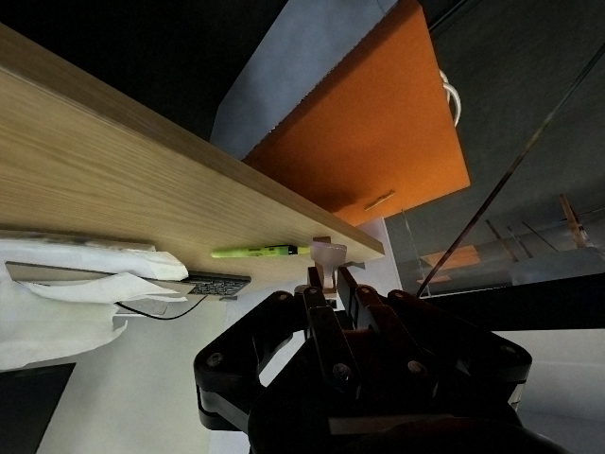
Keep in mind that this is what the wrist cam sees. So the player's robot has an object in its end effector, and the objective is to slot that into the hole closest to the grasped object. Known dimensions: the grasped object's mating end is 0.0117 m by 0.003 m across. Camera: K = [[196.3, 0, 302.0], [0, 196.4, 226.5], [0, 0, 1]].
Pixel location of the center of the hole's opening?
[327, 287]
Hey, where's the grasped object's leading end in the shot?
[328, 286]
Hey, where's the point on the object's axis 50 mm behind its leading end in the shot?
[328, 278]
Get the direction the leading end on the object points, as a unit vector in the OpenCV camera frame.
[0.12, 0.43, 0.89]
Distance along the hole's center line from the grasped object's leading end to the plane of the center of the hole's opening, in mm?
Unclear from nearly end-on: probably 0 to 13 mm. A look from the side would settle it.
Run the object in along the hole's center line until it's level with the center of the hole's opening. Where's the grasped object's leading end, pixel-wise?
[328, 287]
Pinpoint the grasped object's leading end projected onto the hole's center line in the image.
[327, 285]
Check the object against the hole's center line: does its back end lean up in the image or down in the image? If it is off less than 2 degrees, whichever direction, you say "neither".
neither
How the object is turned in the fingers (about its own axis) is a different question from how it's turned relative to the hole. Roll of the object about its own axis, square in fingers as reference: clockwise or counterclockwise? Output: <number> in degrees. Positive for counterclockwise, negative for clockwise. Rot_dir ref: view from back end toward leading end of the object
-11
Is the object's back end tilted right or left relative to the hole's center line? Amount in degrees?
0 degrees
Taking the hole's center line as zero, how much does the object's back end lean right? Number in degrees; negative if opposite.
0
